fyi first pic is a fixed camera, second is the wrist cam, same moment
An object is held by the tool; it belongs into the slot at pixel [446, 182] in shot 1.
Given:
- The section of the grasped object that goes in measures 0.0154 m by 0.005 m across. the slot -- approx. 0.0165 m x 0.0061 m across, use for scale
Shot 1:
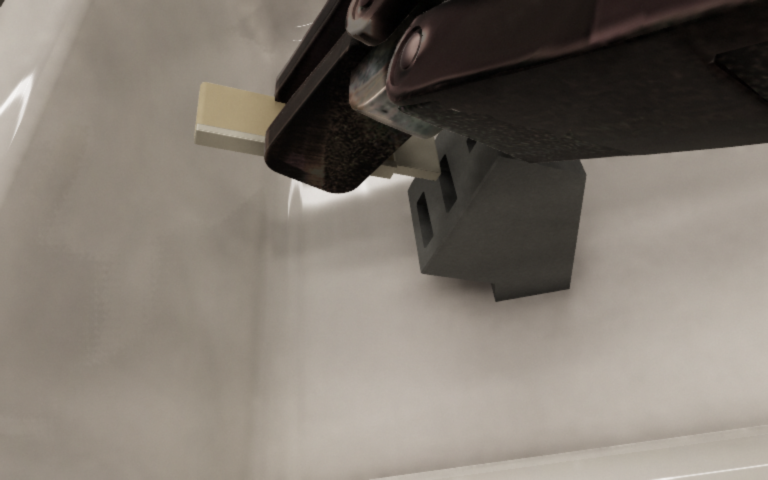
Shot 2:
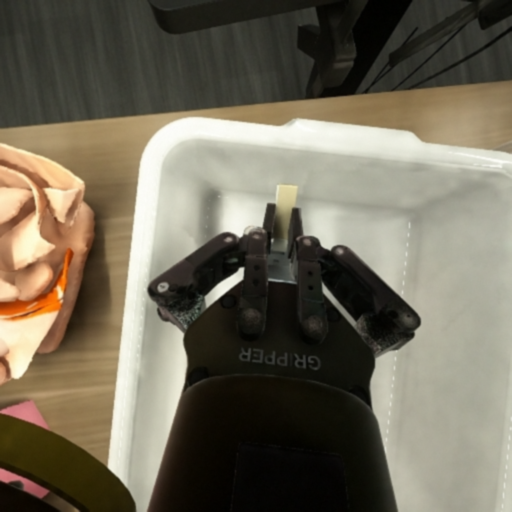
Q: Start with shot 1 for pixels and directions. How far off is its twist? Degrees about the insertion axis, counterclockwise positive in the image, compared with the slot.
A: -4

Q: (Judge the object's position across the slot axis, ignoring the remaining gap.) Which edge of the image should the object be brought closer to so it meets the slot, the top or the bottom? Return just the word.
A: bottom

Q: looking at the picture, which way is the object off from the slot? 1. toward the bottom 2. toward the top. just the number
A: 2

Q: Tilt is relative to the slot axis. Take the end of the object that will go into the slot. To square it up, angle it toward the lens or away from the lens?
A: Toward the lens
